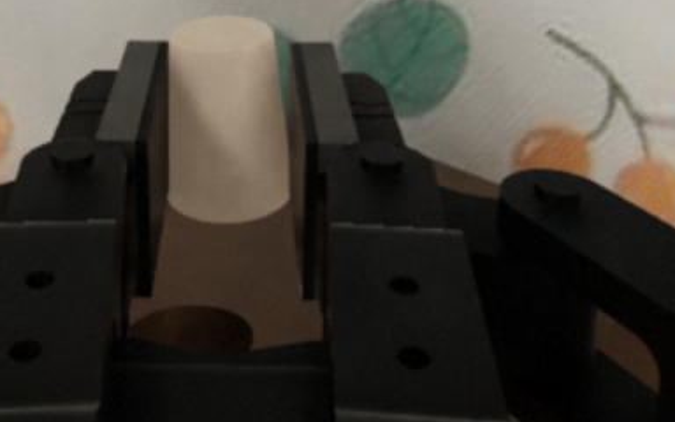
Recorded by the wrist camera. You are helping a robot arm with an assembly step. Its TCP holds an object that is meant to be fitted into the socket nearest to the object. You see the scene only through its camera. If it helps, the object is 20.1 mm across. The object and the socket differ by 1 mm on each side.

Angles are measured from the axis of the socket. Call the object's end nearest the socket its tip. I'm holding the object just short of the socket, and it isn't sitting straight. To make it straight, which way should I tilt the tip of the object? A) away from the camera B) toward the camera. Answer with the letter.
B

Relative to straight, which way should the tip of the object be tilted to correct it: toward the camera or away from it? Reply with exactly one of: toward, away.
toward

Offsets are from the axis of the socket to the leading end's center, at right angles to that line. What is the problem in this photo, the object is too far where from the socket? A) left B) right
B

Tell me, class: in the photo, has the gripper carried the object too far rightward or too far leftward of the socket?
It has carried it too far rightward.

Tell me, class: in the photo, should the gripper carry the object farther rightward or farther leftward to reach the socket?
It should carry it farther leftward.

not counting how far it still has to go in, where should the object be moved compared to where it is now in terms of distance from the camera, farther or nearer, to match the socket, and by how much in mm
farther, 2.9 mm

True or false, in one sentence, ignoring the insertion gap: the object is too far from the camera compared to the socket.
False, it is not too far from the camera.
